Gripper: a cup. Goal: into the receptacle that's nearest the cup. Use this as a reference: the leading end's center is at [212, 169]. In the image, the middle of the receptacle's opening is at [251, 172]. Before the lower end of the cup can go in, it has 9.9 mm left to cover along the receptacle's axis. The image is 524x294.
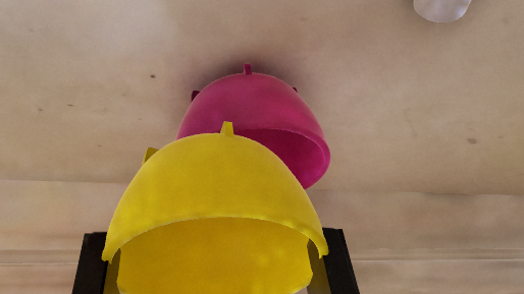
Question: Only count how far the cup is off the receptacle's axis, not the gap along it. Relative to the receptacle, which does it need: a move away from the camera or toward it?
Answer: away
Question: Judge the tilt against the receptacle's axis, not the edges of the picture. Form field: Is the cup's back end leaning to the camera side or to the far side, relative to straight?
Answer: The back end leans 8° to the camera side.
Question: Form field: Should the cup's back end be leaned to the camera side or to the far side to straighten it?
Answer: The back end should be leaned 8° to the far side.
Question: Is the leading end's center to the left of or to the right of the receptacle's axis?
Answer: left
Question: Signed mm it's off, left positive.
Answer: 13 mm
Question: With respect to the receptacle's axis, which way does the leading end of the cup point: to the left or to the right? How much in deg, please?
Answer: 0°
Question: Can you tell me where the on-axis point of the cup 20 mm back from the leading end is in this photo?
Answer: [214, 224]
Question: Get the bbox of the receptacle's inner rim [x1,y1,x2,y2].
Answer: [177, 128, 324, 204]
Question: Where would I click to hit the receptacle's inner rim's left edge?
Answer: [178, 178]
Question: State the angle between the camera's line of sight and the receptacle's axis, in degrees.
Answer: 60
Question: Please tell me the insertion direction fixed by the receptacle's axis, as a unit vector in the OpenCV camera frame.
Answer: [-0.07, -0.84, 0.54]
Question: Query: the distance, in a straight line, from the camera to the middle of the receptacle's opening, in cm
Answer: 15.4 cm
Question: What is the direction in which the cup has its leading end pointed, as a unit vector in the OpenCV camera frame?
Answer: [-0.06, -0.76, 0.65]
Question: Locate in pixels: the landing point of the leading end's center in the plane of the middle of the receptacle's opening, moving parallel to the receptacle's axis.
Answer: [211, 143]
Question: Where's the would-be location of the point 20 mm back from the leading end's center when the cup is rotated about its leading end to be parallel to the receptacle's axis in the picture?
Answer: [215, 228]
